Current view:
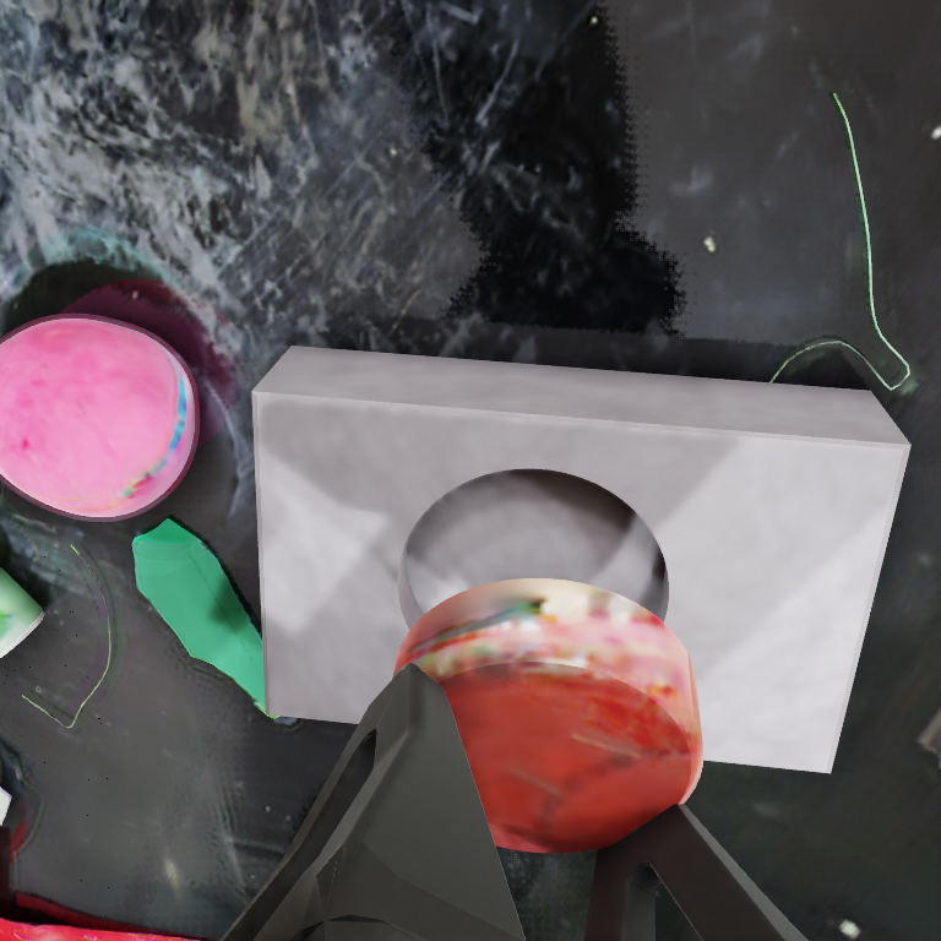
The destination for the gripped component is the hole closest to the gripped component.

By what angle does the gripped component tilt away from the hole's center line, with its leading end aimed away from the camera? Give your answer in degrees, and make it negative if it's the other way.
-12

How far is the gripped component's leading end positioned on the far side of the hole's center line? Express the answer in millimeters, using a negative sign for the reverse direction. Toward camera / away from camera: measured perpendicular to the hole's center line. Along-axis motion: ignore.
0.7
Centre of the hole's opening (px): [531, 592]
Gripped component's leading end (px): [543, 681]
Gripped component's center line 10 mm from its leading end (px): [541, 726]
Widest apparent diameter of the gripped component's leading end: 293 px
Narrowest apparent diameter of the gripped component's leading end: 200 px
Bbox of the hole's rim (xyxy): [397, 468, 668, 703]
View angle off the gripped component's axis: 48 degrees
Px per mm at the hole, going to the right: 5.0
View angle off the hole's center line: 31 degrees
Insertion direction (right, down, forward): [0.10, -0.41, 0.91]
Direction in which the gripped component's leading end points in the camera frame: [0.10, -0.59, 0.80]
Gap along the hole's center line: 28.6 mm
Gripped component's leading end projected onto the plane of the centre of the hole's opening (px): [549, 596]
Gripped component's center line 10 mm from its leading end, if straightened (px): [541, 717]
